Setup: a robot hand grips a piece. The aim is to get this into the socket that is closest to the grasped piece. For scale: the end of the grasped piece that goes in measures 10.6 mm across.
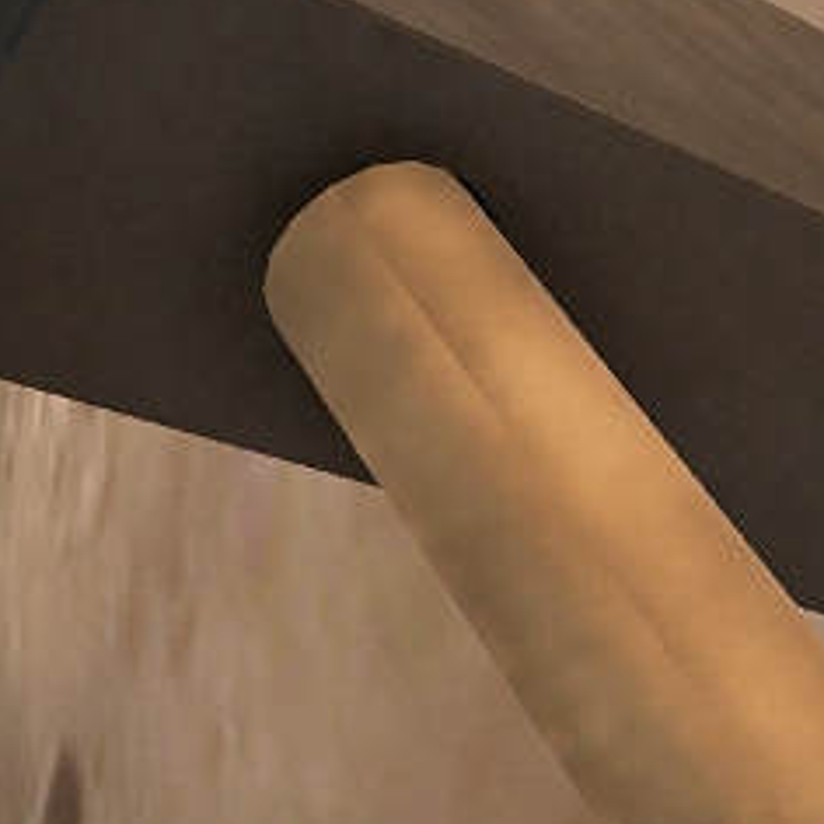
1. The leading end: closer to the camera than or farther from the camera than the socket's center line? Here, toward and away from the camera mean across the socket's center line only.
closer
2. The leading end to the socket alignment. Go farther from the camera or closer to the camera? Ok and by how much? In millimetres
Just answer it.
farther, 3 mm
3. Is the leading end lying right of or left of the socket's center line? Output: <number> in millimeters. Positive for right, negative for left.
-1
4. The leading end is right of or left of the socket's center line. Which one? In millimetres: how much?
left, 1 mm
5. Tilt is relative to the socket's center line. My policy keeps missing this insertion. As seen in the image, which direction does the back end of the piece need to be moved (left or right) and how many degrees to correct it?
Left, 8 degrees
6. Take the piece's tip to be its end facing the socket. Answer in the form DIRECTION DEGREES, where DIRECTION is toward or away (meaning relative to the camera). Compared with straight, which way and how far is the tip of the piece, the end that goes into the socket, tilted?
toward 9
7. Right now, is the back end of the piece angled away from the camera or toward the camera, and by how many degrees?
Away from the camera, 9 degrees
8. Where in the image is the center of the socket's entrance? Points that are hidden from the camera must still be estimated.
(389, 268)
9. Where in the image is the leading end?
(370, 255)
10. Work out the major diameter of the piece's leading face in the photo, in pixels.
229 px
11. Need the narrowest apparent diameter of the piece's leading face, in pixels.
150 px
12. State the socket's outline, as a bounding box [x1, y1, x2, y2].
[270, 167, 503, 364]
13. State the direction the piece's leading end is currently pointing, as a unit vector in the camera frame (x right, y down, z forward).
[-0.51, -0.59, 0.63]
